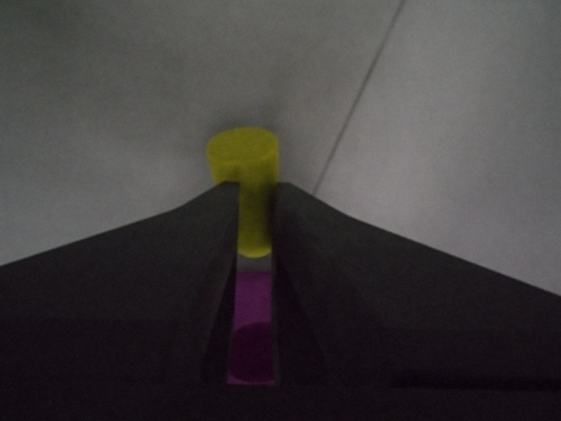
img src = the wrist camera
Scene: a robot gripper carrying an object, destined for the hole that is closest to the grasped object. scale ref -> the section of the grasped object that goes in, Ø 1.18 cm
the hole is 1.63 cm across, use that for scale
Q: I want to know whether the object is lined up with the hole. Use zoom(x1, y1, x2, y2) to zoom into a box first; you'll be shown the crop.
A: zoom(70, 70, 420, 420)
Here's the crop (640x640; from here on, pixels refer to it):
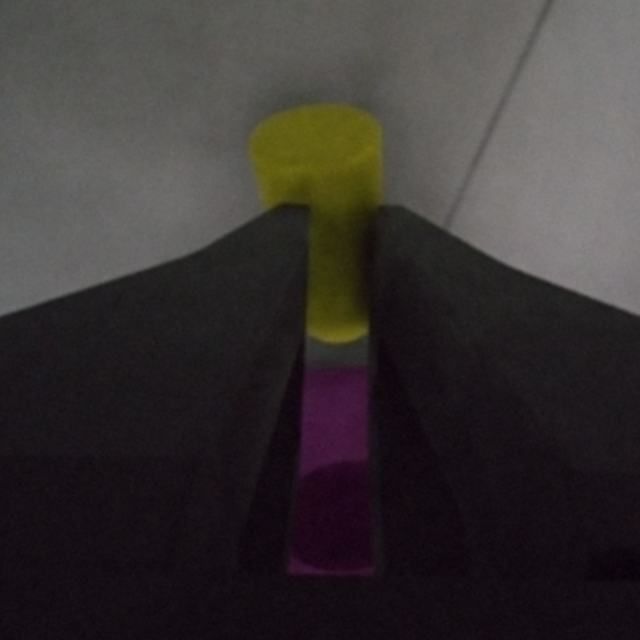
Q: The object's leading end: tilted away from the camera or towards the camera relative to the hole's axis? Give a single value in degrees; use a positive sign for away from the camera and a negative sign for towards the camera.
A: -1
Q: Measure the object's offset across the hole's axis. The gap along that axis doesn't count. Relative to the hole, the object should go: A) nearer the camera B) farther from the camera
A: A
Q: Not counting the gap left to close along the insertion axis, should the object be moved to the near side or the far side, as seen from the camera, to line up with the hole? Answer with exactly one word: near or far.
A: near
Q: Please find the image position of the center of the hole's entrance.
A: [346, 513]
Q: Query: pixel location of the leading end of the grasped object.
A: [342, 331]
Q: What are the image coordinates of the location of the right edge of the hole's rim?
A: [417, 500]
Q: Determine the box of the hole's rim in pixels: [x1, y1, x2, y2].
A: [276, 460, 417, 571]
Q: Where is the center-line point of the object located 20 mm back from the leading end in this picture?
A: [319, 174]
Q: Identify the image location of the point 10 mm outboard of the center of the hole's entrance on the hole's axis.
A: [335, 451]
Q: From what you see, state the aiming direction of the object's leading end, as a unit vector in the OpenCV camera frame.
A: [0.09, 0.82, 0.57]
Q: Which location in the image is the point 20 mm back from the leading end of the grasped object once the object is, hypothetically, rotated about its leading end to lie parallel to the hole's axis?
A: [317, 175]
